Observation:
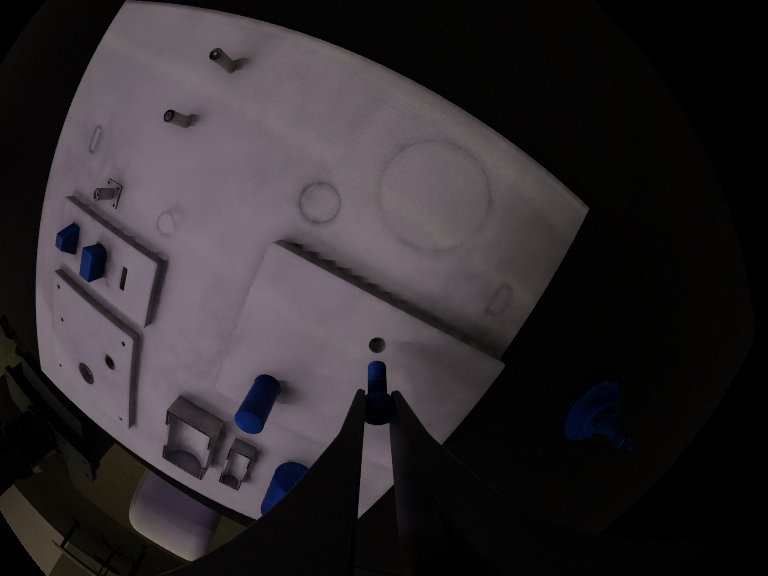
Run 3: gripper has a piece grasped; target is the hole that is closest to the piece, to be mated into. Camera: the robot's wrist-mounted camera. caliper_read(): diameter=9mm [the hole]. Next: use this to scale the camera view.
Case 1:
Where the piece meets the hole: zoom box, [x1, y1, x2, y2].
[290, 290, 440, 440]
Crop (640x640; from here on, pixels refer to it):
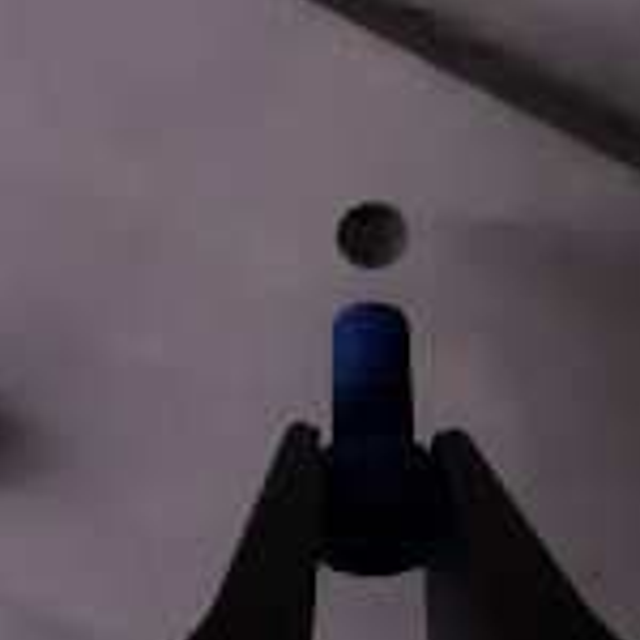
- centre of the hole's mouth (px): [373, 236]
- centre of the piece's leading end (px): [370, 325]
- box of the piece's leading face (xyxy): [332, 297, 409, 351]
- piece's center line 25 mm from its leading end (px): [372, 513]
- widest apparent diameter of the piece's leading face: 77 px
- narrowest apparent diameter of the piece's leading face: 54 px
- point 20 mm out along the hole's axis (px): [376, 314]
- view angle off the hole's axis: 26 degrees
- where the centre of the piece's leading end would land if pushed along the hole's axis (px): [367, 212]
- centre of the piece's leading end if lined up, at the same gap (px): [377, 351]

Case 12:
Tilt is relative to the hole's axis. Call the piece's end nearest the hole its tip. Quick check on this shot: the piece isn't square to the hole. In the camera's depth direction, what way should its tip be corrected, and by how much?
Away from the camera, 15°

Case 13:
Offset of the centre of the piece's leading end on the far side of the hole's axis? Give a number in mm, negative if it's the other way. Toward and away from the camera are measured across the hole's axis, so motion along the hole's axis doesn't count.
-3.4

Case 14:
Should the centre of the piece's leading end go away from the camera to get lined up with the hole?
yes
